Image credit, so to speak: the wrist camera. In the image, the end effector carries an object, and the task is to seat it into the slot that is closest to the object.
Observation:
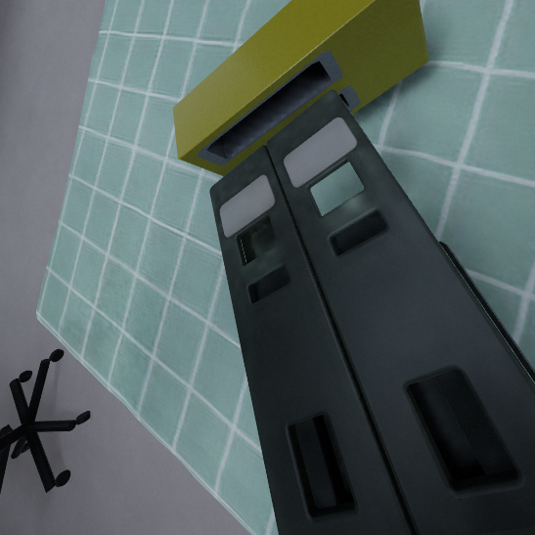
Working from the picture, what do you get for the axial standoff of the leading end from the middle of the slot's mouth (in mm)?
22.9 mm

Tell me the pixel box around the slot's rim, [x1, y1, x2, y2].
[204, 59, 333, 160]

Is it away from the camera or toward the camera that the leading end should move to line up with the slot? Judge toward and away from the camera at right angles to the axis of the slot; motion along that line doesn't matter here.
Away

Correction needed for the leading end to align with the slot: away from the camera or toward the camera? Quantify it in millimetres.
Away, 7.4 mm

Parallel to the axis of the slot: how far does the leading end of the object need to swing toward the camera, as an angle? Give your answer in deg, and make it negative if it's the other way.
-0.3

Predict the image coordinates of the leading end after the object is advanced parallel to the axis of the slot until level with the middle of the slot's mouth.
(257, 105)

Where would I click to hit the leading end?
(272, 147)

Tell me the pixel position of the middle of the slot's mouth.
(267, 116)

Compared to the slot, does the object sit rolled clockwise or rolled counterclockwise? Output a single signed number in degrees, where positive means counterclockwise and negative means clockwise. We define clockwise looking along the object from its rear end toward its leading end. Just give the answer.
+2.7

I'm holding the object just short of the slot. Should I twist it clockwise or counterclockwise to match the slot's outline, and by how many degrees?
Clockwise, 2.7 degrees.

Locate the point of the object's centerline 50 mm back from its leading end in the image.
(329, 288)

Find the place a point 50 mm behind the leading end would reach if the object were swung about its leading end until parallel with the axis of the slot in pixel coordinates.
(325, 290)

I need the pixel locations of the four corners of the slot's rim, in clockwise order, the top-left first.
(204, 149), (318, 59), (333, 80), (228, 160)
